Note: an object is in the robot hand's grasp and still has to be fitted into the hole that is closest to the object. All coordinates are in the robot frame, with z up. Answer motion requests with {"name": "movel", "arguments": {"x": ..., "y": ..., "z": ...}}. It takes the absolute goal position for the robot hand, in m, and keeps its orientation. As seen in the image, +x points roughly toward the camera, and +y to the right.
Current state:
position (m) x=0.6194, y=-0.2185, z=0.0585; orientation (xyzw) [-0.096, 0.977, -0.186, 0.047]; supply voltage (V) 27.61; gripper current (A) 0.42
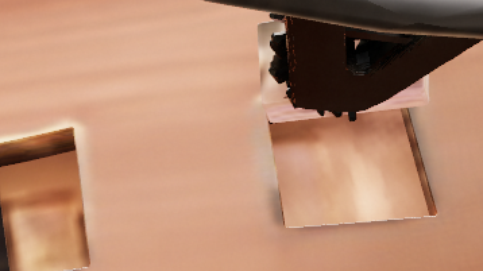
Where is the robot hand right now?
x=0.6194, y=-0.2185, z=0.0585
